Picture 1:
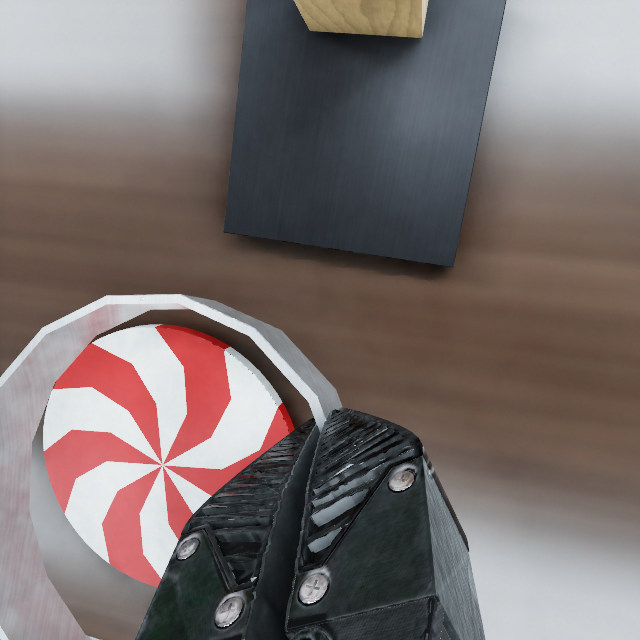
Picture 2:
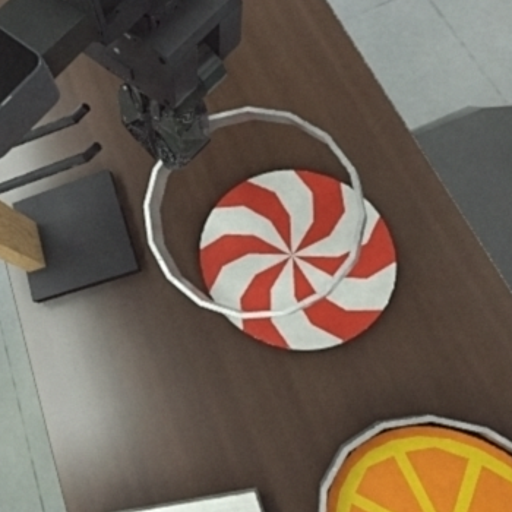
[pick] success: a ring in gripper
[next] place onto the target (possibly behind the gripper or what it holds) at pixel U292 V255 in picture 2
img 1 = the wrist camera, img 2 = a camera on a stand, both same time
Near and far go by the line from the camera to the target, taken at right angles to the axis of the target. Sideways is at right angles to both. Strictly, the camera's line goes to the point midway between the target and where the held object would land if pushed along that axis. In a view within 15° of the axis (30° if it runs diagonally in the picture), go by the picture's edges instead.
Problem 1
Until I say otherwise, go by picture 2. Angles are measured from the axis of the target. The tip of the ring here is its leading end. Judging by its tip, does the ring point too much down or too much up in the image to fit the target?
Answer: up
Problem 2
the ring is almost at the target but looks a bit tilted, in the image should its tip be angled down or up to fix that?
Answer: its tip should be angled down.
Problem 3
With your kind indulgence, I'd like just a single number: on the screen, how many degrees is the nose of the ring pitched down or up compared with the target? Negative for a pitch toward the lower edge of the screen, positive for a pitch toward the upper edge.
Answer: +7.2°
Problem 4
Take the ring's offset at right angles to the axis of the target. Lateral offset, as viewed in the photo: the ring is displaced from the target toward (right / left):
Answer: Left
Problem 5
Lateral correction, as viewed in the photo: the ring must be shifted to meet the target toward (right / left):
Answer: Right
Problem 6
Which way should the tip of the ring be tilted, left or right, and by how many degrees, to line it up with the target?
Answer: Left, 10.0 degrees
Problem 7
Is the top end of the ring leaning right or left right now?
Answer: Left
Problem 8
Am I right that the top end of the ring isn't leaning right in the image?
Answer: Yes
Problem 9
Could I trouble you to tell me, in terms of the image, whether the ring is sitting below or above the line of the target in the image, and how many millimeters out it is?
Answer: Above, 24.1 mm
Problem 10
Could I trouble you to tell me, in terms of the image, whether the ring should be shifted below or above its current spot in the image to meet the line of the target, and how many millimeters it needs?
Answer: Below, 24.1 mm
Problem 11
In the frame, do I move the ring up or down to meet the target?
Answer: down
